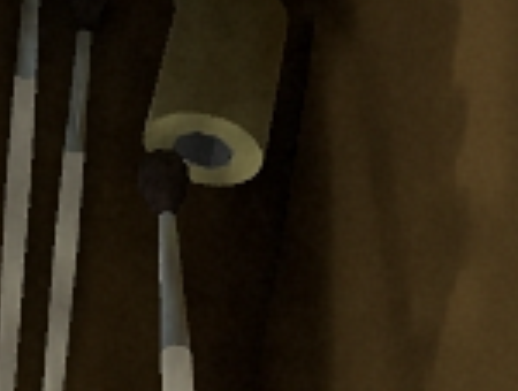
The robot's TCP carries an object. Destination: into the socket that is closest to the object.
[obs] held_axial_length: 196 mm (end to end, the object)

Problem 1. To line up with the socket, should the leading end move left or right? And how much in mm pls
Right, 9.1 mm

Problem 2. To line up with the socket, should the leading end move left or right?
Right

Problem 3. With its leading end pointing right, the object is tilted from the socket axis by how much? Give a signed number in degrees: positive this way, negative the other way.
-12

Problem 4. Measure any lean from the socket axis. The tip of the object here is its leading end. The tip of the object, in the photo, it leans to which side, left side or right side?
left

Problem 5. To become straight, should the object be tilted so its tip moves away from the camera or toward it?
It should be tilted so its tip moves toward the camera.

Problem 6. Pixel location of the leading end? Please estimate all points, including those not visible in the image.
[161, 157]

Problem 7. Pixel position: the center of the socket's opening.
[203, 150]

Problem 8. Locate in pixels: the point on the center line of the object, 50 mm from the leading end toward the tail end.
[173, 322]

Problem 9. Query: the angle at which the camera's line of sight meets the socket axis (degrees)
53°

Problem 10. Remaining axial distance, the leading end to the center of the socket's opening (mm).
3.7 mm

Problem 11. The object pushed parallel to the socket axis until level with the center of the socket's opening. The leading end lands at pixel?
[164, 145]

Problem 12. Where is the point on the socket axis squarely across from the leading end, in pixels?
[200, 162]

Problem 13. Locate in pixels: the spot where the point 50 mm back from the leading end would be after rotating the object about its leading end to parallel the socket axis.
[118, 334]

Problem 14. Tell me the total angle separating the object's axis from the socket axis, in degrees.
16°
